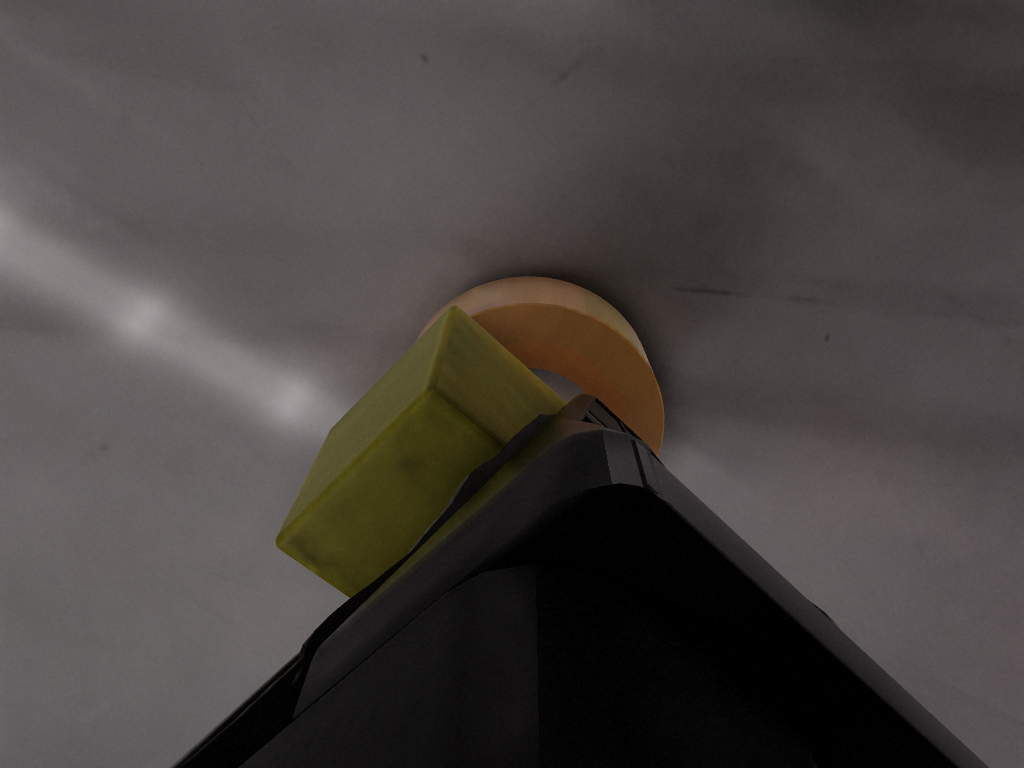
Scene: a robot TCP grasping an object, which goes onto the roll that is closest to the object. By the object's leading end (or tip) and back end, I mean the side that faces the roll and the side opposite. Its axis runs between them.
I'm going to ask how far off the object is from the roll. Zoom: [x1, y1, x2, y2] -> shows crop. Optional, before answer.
[250, 190, 820, 760]
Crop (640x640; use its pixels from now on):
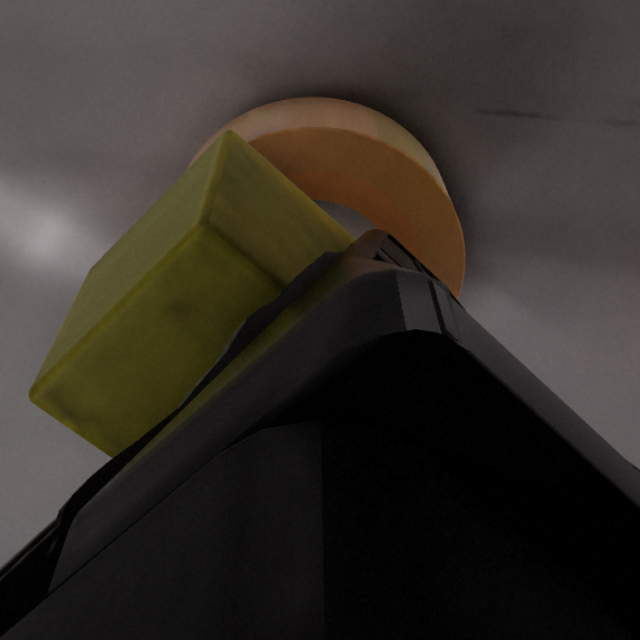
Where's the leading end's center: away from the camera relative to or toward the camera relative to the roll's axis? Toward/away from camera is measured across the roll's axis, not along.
toward
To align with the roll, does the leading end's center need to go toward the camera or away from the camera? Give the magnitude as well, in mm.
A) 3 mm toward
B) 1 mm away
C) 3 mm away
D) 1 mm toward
C
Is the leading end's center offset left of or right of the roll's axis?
left
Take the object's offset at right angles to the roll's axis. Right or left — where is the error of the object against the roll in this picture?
Left
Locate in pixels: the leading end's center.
(310, 327)
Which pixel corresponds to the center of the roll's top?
(313, 271)
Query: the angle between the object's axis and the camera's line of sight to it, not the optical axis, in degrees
33 deg
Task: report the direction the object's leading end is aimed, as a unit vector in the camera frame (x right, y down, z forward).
[0.01, -0.42, 0.91]
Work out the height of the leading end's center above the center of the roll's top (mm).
21 mm
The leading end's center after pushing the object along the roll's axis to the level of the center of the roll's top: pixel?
(307, 256)
